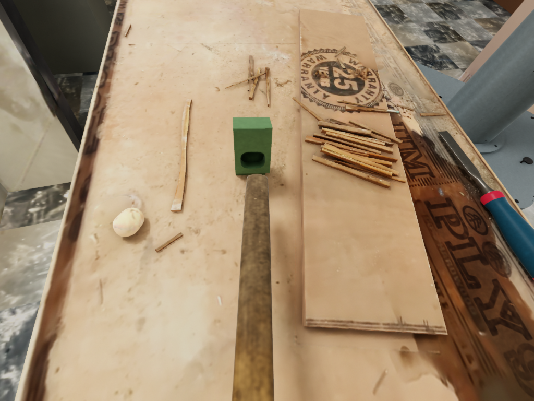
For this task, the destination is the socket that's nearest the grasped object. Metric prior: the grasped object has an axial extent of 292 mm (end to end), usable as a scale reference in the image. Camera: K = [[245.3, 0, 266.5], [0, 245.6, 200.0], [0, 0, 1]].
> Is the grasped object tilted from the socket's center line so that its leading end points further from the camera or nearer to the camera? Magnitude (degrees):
1° nearer
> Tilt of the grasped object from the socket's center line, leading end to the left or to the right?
Right
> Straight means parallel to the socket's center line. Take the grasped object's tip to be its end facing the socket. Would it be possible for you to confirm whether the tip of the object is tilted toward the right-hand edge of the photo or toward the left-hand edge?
It is tilted toward the right-hand edge.
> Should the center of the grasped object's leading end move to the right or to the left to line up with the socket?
Left
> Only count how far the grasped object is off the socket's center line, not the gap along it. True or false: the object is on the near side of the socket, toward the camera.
False
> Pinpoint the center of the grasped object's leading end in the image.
[257, 178]
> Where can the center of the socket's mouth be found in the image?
[252, 160]
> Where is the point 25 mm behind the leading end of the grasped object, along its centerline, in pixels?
[257, 193]
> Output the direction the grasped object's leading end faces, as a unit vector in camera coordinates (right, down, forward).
[-0.02, -0.69, 0.72]
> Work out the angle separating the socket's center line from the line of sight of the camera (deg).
32
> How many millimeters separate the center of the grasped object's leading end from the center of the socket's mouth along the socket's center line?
34.1 mm
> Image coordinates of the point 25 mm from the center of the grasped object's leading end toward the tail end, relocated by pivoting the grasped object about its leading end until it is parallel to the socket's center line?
[259, 192]
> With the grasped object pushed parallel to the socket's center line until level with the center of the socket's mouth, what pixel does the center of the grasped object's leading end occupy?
[254, 162]
